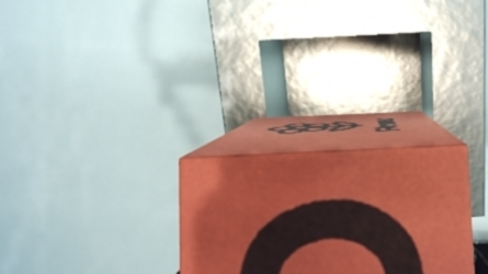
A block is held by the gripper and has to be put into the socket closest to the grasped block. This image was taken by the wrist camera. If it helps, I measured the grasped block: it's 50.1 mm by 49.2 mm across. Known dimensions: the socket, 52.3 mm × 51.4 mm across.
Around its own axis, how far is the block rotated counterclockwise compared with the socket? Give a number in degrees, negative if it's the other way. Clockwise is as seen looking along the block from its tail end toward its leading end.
-1

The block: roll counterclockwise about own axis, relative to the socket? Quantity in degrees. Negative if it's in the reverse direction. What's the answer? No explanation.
-1

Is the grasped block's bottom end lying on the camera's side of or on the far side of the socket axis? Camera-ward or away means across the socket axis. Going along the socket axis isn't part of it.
Far side

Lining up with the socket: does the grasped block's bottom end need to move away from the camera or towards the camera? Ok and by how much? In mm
Towards, 21.1 mm

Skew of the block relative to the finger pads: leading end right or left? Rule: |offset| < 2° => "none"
none

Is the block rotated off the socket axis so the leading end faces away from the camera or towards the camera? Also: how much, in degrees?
Away, 15°
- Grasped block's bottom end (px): (341, 198)
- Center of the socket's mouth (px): (350, 115)
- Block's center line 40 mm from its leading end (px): (333, 266)
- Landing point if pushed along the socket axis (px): (344, 176)
